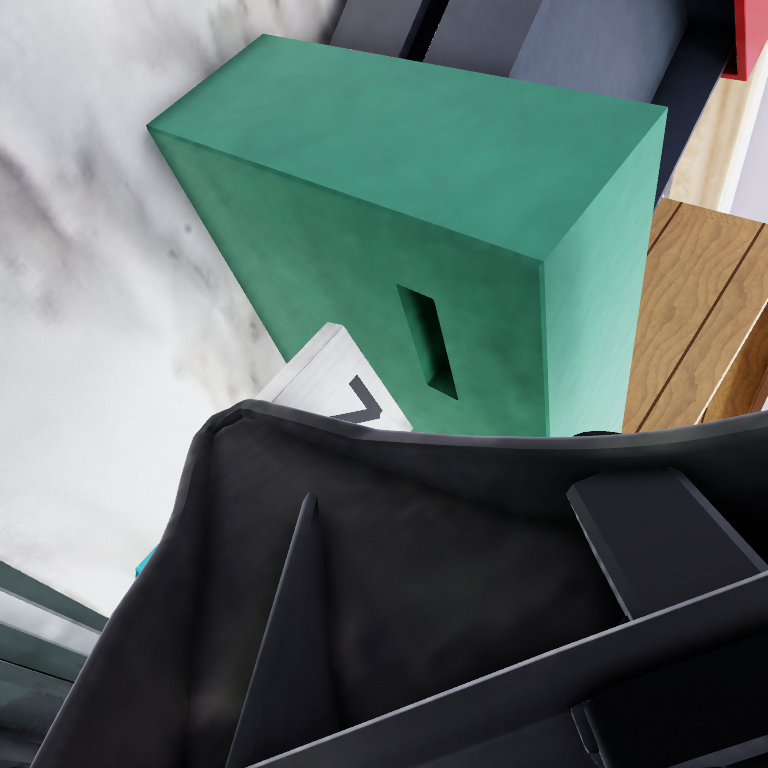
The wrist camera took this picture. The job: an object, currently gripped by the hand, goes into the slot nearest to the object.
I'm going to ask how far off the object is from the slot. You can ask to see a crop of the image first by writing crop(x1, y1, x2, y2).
crop(300, 210, 540, 450)
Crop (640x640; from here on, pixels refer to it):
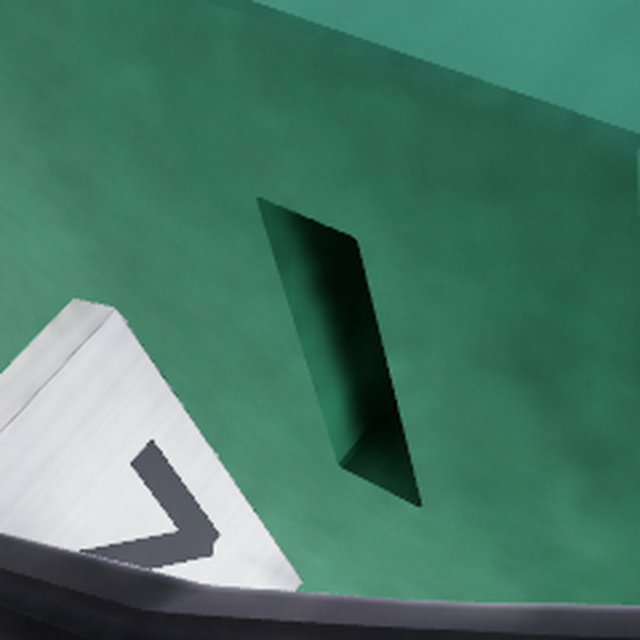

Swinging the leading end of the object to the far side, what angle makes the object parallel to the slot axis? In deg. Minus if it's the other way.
0.0

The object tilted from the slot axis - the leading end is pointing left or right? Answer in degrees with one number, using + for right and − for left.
0.7

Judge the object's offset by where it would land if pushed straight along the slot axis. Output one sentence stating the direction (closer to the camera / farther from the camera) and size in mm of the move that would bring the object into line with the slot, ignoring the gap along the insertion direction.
Move it 2.0 mm closer to the camera.

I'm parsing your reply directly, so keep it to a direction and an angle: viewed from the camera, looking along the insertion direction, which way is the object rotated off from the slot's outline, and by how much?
counterclockwise 19.3°

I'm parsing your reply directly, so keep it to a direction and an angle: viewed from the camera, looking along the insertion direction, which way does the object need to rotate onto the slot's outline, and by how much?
clockwise 19.3°

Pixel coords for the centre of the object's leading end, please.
[195, 446]

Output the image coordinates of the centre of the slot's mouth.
[346, 366]

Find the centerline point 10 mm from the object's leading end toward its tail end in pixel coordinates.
[120, 531]

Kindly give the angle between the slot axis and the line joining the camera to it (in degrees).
65.0°

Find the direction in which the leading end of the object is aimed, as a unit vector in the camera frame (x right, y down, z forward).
[0.62, -0.71, 0.34]

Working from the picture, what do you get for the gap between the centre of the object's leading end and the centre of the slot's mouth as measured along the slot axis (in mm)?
14.0 mm

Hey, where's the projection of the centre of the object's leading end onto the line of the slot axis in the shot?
[249, 481]

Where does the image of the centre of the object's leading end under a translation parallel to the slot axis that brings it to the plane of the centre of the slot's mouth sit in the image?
[292, 333]

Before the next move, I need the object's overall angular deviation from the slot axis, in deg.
0.7°
